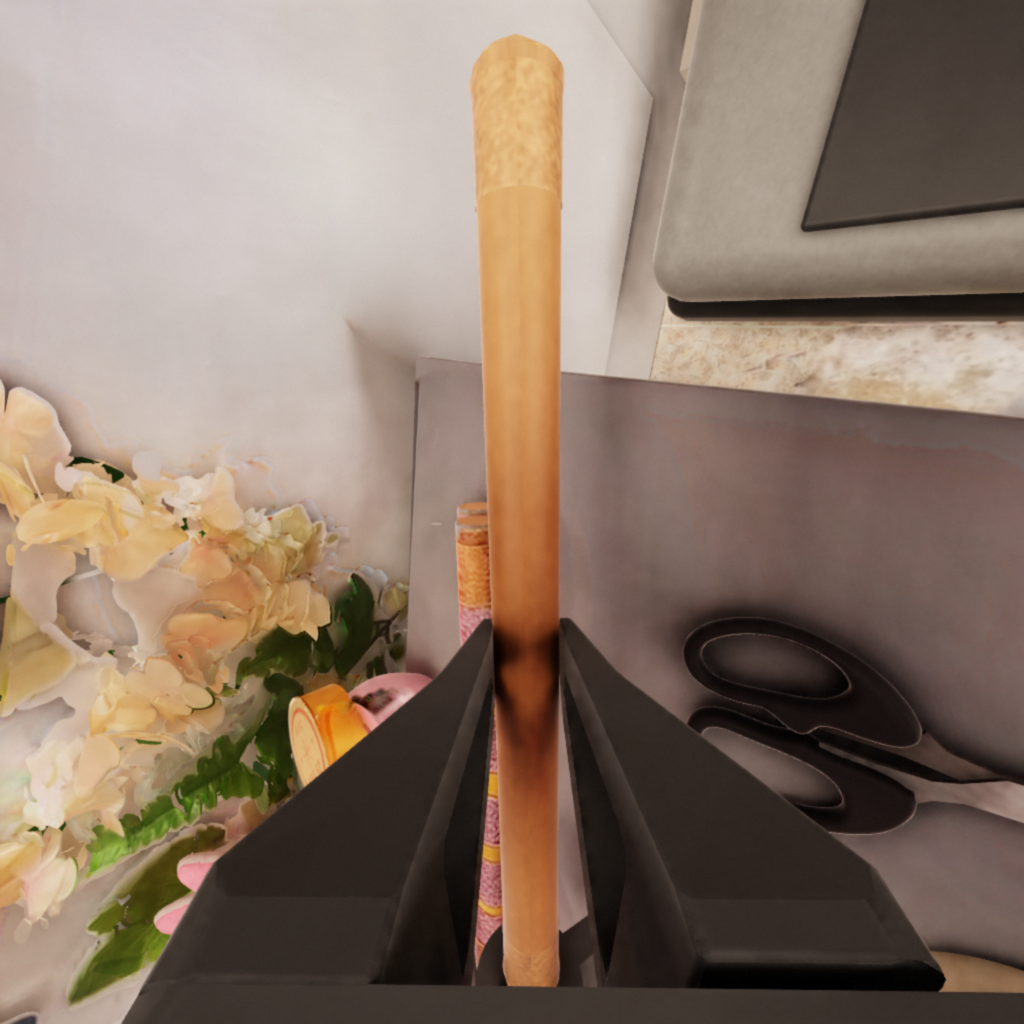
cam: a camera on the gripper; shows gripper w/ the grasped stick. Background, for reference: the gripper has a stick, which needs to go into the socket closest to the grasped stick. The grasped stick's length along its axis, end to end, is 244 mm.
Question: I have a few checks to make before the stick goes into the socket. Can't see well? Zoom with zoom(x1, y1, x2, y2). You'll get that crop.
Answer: zoom(410, 714, 720, 1024)
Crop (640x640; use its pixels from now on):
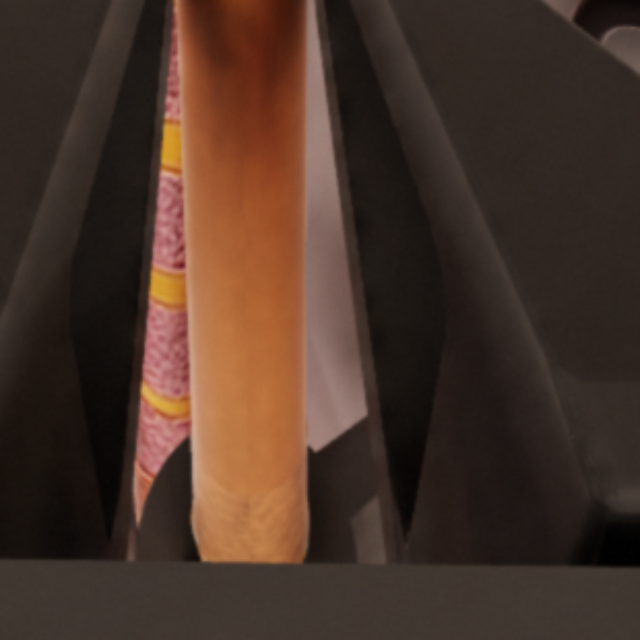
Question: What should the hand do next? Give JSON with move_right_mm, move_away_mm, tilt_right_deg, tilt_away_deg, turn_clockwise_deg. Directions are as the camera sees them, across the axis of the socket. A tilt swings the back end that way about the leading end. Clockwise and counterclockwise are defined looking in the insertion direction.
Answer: {"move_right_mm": -0.8, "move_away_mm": -2.1, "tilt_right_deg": 0, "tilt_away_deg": 1, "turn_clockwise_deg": 0}
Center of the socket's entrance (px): (245, 547)
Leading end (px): (250, 526)
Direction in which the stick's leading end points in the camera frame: [0.02, 0.97, 0.23]
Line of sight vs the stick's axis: 28°
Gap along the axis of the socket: 1 mm
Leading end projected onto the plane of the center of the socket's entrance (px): (250, 529)
